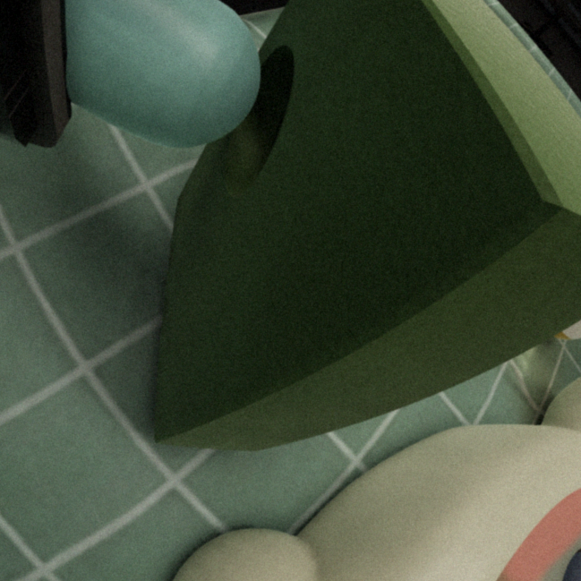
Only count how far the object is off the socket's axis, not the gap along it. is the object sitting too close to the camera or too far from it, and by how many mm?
too far from the camera, 3.3 mm
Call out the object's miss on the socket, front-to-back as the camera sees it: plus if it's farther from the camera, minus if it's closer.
+3.3 mm
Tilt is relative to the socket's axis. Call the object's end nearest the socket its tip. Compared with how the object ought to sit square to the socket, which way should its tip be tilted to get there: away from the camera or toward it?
Away from the camera
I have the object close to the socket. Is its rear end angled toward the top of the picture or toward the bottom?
Top
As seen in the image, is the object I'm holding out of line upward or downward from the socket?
upward
